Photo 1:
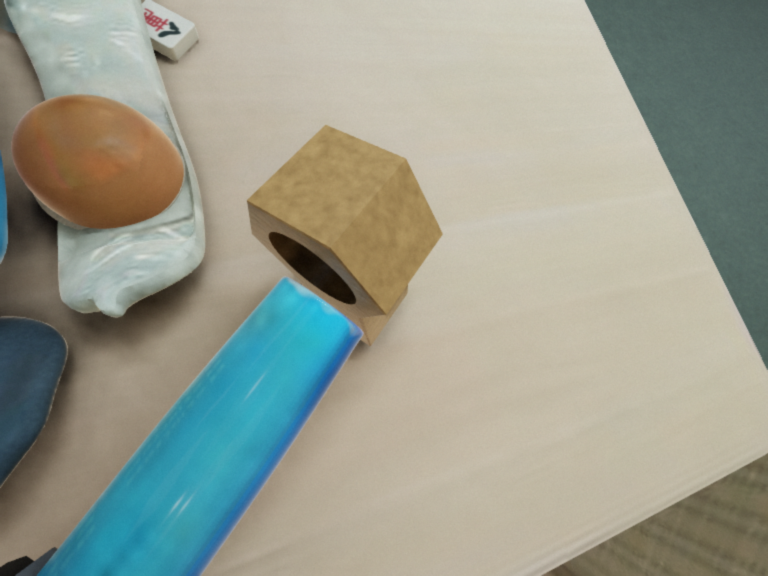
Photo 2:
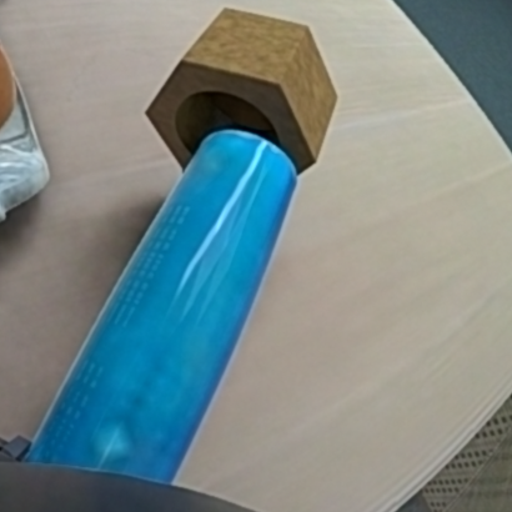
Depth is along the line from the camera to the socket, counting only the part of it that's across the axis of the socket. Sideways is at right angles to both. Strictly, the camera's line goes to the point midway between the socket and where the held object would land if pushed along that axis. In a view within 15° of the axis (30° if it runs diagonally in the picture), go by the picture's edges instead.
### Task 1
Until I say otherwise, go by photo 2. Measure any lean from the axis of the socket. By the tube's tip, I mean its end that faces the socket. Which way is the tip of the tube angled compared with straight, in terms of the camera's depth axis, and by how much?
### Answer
Toward the camera, 6°
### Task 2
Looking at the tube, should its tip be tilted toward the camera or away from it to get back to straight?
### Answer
away
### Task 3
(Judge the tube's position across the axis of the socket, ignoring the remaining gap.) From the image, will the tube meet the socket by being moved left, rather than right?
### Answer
Yes
